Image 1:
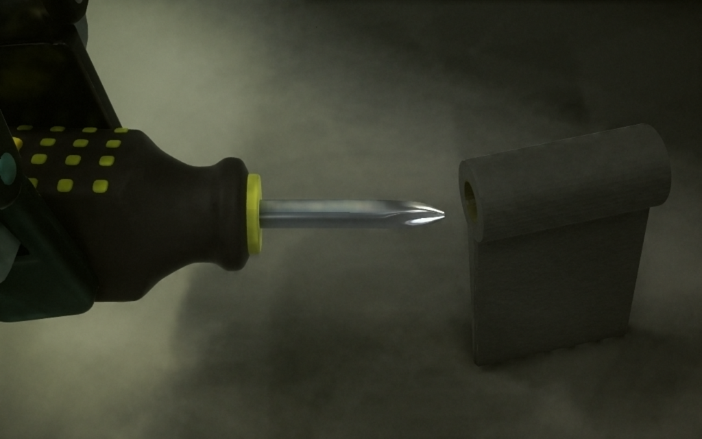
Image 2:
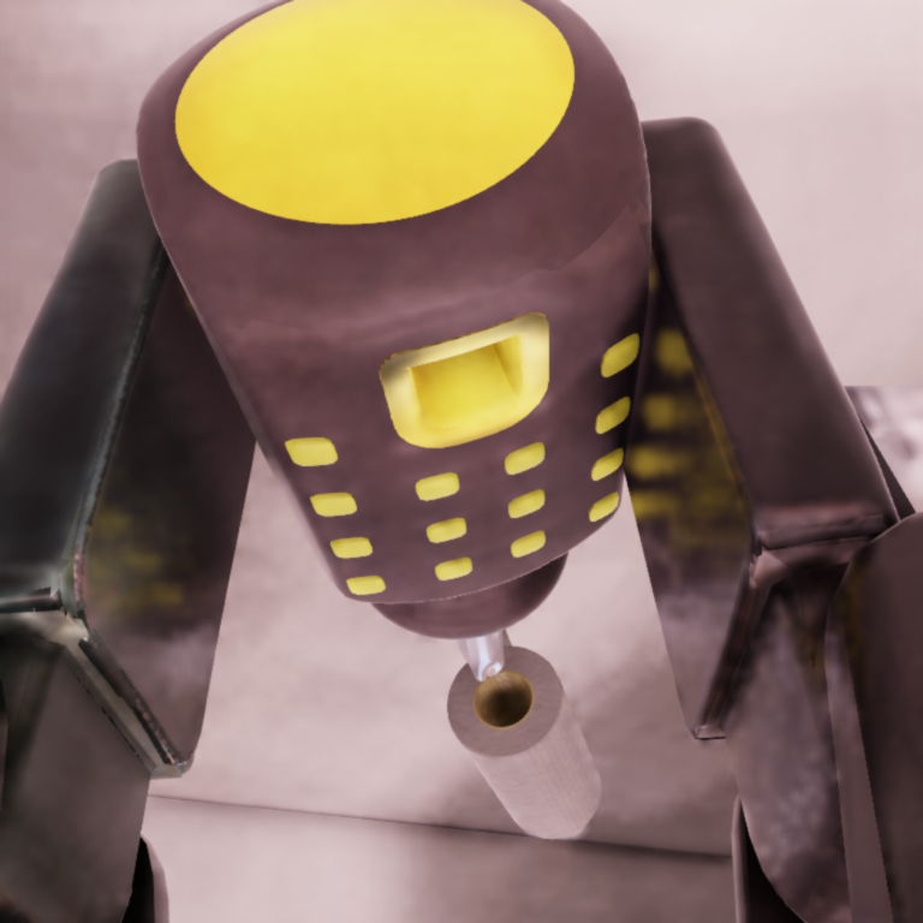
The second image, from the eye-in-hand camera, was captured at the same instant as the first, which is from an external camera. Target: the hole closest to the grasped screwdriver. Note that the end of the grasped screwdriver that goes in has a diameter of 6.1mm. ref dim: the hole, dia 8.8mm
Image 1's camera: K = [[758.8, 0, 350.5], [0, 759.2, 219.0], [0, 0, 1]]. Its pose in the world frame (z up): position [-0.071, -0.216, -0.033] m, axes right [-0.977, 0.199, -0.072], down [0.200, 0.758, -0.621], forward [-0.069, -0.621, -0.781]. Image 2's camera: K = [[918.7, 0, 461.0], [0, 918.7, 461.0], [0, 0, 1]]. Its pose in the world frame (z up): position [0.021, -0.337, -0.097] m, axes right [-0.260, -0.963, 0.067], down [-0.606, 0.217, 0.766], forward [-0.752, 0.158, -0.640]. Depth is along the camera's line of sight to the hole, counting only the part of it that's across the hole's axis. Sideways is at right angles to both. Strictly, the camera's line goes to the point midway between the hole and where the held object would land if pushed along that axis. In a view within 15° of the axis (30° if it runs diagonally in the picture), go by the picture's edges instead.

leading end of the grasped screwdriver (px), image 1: (444, 215)
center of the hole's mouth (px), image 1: (470, 201)
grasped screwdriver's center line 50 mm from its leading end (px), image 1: (206, 213)
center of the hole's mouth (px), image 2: (503, 699)
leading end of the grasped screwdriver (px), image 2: (486, 674)
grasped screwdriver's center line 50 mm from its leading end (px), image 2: (455, 508)
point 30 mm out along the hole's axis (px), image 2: (450, 602)
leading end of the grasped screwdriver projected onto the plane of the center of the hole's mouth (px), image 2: (495, 691)
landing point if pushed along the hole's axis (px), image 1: (471, 209)
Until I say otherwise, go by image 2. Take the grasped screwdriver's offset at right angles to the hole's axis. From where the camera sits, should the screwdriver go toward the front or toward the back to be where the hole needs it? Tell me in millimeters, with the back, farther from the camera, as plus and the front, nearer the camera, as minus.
-1.7 mm
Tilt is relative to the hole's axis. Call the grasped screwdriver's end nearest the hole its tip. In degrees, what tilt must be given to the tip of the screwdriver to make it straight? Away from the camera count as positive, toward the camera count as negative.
-10°
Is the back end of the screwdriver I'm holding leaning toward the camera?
Yes.
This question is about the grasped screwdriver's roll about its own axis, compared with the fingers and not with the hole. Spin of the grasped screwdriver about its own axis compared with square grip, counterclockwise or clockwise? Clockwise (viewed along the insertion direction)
counterclockwise
